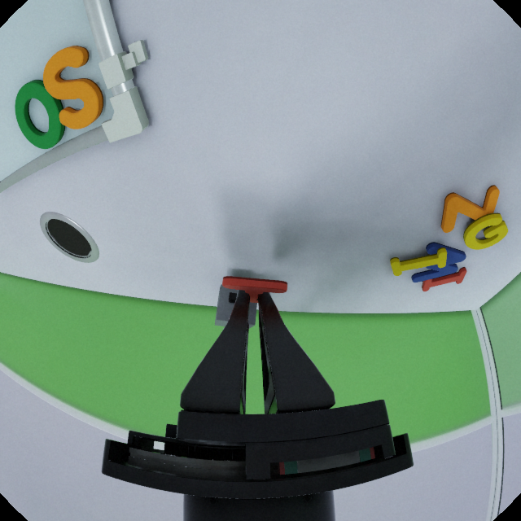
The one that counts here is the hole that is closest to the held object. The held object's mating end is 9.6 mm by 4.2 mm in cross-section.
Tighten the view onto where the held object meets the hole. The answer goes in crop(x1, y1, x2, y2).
crop(200, 260, 300, 360)
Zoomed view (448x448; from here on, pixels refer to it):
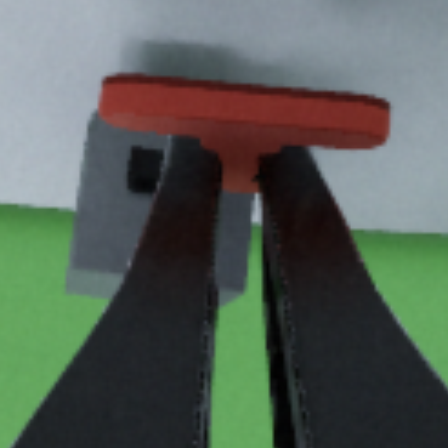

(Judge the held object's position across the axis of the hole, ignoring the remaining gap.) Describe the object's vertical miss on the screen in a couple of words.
Too far down

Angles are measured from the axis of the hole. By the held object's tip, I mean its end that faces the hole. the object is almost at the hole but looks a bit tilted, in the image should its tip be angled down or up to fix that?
its tip should be angled down.

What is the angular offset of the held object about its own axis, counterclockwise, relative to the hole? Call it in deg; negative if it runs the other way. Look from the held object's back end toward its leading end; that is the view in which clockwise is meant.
+1

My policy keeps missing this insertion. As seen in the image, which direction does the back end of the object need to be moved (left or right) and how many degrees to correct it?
Right, 11 degrees

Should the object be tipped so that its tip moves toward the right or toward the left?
Its tip should move toward the left.

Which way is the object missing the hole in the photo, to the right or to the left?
It's missing it to the right.

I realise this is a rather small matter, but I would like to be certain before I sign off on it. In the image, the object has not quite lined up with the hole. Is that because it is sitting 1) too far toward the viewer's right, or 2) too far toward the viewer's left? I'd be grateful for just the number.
1

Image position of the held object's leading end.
(238, 178)

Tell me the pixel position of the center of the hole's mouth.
(167, 174)

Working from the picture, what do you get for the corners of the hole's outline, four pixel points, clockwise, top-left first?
(130, 145), (209, 157), (205, 202), (125, 191)

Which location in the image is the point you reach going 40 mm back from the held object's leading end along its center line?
(241, 111)

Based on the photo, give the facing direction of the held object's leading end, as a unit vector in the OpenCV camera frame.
[-0.03, 0.34, 0.94]

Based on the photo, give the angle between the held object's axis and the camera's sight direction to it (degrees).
10°

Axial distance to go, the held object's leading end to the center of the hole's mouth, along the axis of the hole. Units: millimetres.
Unclear from nearly end-on: about 14 to 32 mm. A look from the side would settle it.

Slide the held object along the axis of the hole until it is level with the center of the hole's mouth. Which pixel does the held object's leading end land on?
(215, 204)

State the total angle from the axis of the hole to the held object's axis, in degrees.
11°
